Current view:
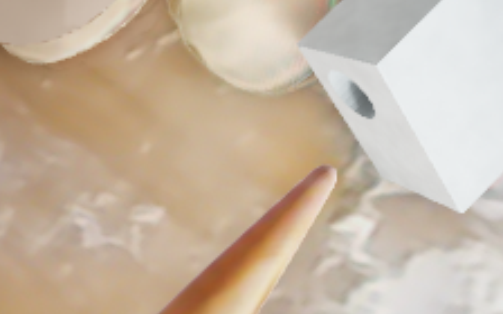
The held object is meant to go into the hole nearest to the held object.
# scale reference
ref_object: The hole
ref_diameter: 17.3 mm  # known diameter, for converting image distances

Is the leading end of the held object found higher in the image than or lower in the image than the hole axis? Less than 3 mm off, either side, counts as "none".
lower
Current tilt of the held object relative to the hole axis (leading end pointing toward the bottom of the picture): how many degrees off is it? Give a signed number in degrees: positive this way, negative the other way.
-5
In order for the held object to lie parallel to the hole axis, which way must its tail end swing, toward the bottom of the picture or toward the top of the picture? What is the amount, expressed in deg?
5 degrees up
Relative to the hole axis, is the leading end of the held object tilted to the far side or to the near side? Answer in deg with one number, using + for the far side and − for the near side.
+10
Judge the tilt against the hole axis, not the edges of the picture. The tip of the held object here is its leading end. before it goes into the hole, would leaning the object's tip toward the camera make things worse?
no
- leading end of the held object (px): [331, 168]
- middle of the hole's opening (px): [351, 95]
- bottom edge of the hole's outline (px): [373, 117]
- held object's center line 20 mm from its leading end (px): [286, 223]
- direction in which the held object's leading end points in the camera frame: [0.61, -0.74, 0.28]
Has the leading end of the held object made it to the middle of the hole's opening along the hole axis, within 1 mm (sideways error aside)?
no
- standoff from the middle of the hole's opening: 20 mm
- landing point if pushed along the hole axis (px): [381, 118]
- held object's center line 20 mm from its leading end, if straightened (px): [278, 221]
